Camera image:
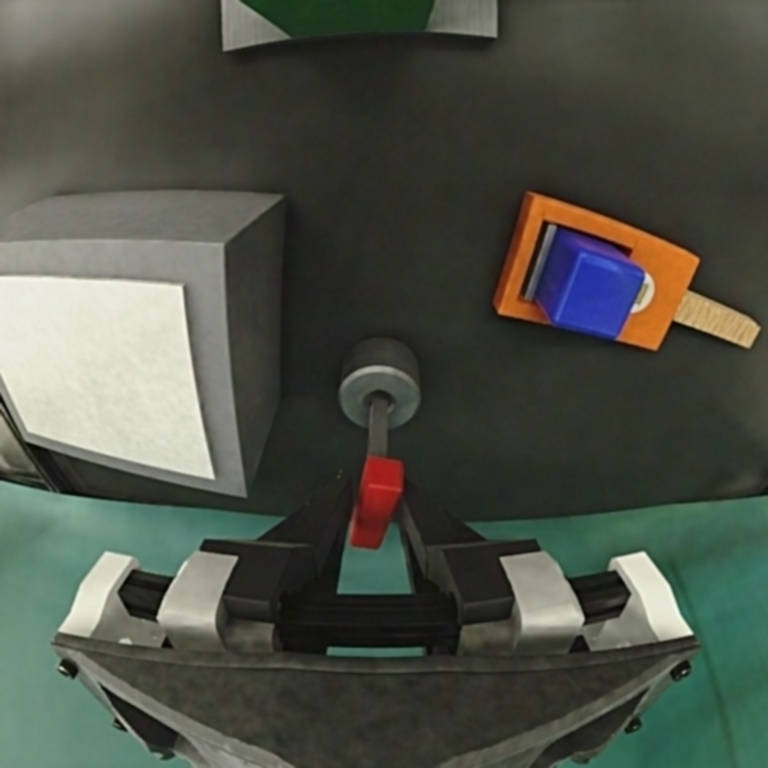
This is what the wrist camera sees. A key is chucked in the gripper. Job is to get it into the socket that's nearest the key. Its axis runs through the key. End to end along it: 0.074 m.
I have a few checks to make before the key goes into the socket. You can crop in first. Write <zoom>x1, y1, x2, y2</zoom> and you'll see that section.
<zoom>320, 370, 420, 470</zoom>
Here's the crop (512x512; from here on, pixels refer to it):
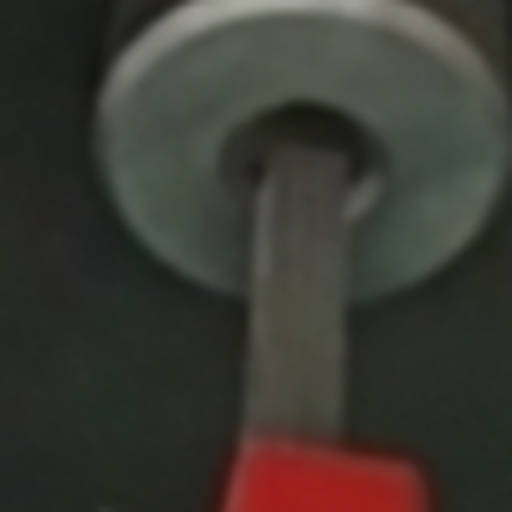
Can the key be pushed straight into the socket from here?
Yes. It's lined up and straight, so slide it straight in.
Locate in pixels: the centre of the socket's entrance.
(303, 166)
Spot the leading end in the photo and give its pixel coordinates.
(304, 173)
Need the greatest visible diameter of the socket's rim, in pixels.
159
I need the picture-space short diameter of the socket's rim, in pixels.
121
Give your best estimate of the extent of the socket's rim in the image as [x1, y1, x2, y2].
[223, 104, 382, 225]
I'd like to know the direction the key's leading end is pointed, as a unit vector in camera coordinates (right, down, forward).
[0.02, -0.60, 0.80]
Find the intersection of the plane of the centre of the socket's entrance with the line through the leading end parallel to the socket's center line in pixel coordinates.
(305, 167)
